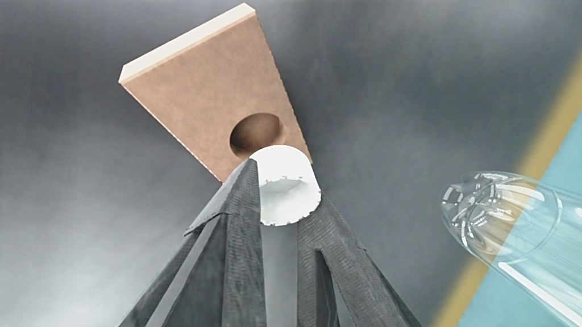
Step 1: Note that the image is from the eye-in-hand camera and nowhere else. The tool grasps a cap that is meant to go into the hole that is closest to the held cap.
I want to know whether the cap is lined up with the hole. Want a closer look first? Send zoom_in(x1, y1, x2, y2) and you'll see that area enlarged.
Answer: zoom_in(170, 70, 320, 220)
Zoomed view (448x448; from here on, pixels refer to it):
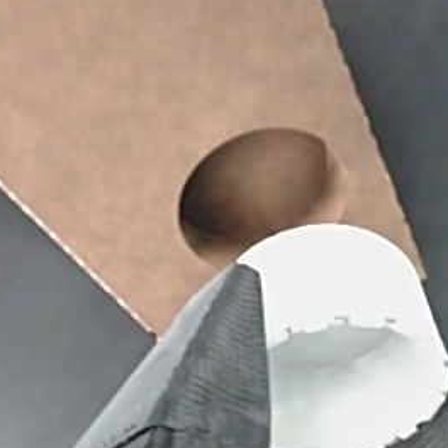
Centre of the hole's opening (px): [266, 205]
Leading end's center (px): [318, 300]
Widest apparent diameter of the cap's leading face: 200 px
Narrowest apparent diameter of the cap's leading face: 140 px
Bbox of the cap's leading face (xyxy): [216, 221, 414, 364]
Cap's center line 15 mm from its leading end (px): [332, 379]
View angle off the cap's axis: 45°
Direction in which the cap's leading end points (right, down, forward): [-0.17, -0.68, 0.71]
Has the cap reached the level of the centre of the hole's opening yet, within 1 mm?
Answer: No
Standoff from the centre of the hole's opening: 27.2 mm
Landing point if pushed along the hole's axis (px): [265, 196]
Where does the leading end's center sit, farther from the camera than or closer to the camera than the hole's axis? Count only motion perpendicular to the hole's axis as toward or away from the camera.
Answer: Closer
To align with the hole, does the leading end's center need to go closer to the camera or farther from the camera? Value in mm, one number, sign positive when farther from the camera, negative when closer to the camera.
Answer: +1.9
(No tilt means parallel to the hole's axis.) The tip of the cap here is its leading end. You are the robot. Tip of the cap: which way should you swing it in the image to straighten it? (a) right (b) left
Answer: b
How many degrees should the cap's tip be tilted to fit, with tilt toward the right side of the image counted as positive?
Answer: -12°
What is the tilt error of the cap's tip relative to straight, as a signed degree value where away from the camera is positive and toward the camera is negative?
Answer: +4°
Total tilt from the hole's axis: 13°
